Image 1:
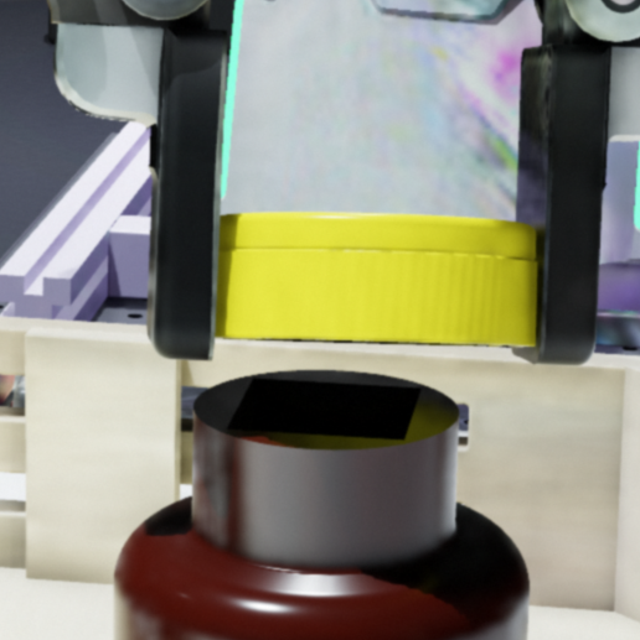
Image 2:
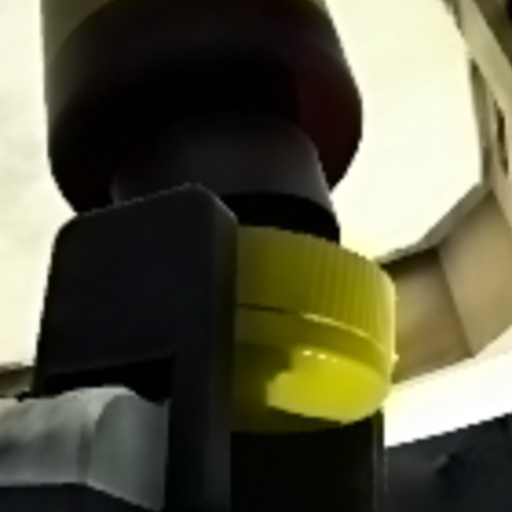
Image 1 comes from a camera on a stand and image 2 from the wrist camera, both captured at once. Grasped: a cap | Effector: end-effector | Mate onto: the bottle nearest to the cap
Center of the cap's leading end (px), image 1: (369, 342)
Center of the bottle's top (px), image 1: (326, 408)
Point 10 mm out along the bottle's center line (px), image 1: (328, 328)
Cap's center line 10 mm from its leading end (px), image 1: (371, 258)
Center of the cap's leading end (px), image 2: (243, 293)
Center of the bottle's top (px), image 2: (233, 259)
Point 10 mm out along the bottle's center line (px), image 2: (245, 318)
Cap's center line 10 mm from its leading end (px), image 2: (236, 363)
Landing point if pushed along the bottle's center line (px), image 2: (231, 239)
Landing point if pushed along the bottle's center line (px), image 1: (367, 414)

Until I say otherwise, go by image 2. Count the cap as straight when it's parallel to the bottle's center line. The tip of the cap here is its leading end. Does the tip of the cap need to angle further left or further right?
Further left

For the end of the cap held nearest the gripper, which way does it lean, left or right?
left

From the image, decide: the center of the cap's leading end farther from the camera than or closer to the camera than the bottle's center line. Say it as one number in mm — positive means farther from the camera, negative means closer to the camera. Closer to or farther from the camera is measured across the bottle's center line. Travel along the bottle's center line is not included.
-5

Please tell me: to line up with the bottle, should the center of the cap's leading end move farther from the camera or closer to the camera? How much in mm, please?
5 mm farther

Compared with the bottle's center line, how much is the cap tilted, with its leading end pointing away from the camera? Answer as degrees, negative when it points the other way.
-5

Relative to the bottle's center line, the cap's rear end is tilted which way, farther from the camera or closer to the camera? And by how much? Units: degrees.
5° farther
